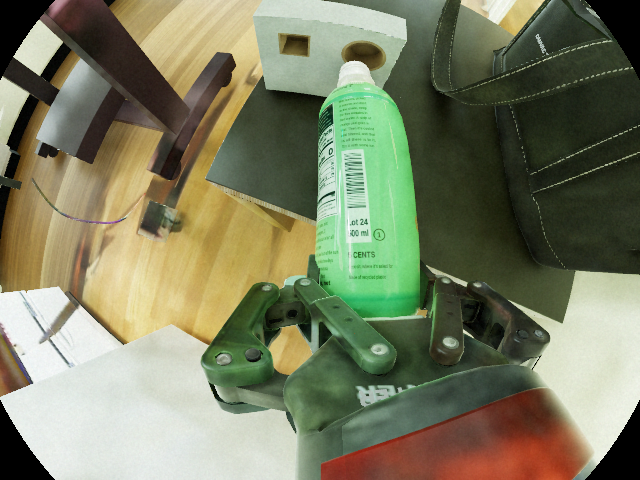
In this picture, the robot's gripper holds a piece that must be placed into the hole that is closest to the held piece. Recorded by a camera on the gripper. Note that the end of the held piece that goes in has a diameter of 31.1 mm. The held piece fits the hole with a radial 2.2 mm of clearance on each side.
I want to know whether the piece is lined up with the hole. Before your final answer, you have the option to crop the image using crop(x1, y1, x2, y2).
crop(300, 20, 470, 190)
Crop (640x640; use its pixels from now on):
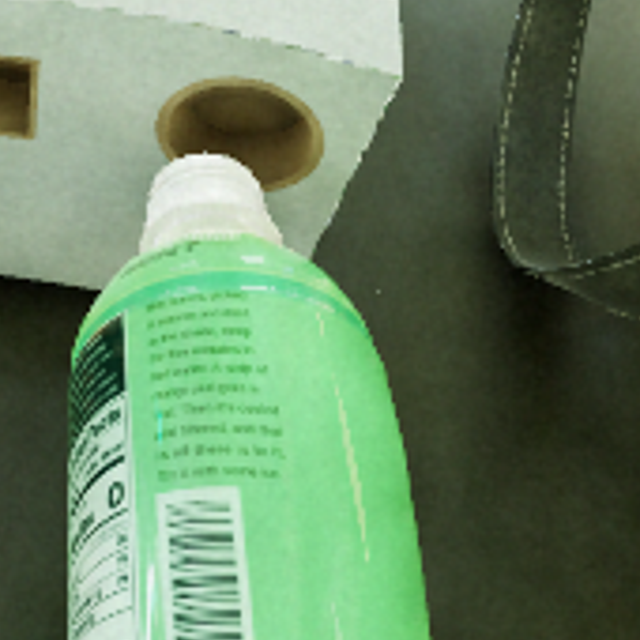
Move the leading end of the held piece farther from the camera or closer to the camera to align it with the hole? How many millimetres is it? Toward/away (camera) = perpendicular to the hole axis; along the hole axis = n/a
Closer, 10 mm
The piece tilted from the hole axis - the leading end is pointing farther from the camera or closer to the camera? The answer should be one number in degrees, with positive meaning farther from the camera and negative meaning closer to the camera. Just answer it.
6
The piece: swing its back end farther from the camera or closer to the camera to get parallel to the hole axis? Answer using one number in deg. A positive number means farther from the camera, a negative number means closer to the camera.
6
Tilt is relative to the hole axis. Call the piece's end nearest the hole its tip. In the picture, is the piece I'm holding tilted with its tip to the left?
Yes
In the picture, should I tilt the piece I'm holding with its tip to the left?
No
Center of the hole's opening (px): (239, 138)
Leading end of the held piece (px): (204, 190)
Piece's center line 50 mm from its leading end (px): (219, 337)
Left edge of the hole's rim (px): (166, 128)
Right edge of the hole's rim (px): (312, 150)
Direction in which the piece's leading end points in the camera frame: [0.01, -0.98, 0.17]
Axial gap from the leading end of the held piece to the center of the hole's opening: 12 mm
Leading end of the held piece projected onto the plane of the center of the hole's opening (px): (208, 159)
